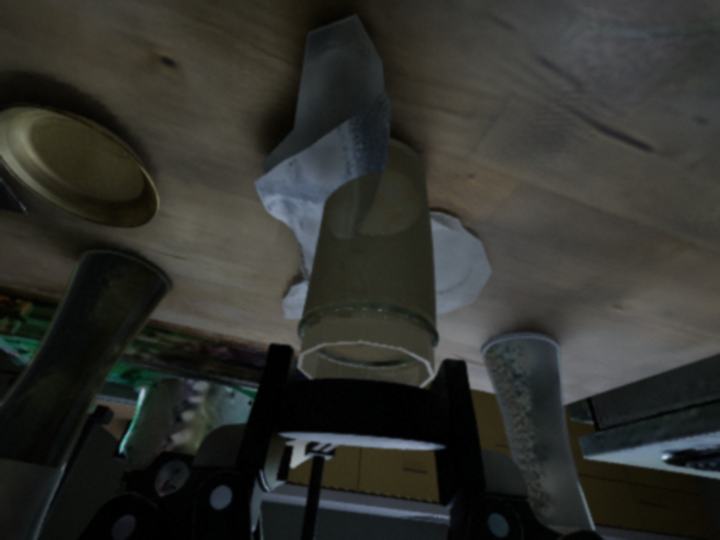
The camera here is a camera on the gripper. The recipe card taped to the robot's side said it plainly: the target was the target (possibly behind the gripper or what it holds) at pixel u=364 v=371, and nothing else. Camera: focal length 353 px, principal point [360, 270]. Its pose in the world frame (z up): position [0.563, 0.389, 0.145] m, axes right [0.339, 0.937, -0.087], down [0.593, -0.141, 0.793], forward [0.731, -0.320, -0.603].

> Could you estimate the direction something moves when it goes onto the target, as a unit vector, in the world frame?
[0.00, 0.00, -1.00]

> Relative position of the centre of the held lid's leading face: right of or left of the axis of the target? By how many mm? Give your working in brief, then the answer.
Leading end at [364, 395], target at [364, 371]
Gap along the axis ≈ 7.5 mm
Pushed straight on, it lands at [366, 372]
Its miss has a component of 1.7 px right
Scale that way ≈ 3.07 px/mm
Offset = 1.7 / 3.07 = 0.6 mm
=> right, 0.6 mm

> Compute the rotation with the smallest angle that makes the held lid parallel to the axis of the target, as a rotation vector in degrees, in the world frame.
[-2, -7, 0]

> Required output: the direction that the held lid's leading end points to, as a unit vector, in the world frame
[-0.13, 0.04, -0.99]

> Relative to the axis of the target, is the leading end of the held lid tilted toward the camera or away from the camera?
toward

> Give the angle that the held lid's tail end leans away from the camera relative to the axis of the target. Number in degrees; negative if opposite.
8

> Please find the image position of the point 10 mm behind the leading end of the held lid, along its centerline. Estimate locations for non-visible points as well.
[361, 430]

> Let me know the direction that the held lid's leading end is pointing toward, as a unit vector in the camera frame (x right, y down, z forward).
[0.08, -0.87, 0.49]
